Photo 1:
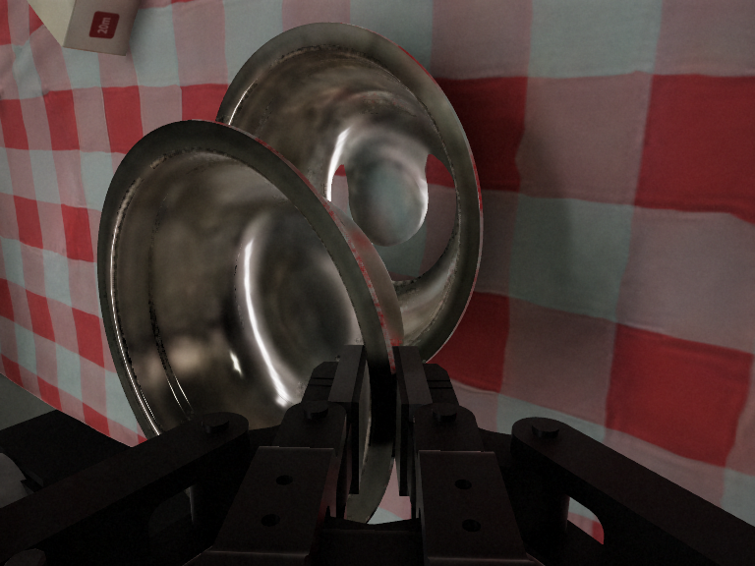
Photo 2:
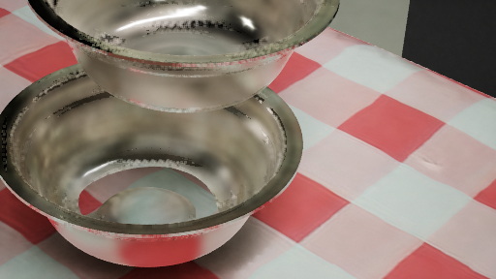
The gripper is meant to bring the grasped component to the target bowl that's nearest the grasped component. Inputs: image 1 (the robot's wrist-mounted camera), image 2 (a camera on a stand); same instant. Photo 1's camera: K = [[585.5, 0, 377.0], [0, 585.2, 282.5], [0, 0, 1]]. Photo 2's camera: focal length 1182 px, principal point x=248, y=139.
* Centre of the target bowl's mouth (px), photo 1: x=320, y=214
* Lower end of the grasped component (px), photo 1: x=315, y=311
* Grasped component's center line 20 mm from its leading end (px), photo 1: x=274, y=327
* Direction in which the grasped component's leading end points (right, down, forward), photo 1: [0.61, -0.23, 0.76]
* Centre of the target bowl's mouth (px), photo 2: x=146, y=135
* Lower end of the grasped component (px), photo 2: x=180, y=69
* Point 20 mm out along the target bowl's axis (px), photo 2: x=147, y=96
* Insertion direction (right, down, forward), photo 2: [-0.05, 0.81, 0.58]
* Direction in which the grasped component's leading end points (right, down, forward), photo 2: [-0.06, 0.82, 0.58]
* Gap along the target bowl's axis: 15 mm
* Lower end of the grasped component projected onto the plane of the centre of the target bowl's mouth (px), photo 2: x=180, y=96
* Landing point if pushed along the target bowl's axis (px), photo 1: x=342, y=301
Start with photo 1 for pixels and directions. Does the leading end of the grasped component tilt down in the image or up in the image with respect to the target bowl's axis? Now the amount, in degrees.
0.6° up
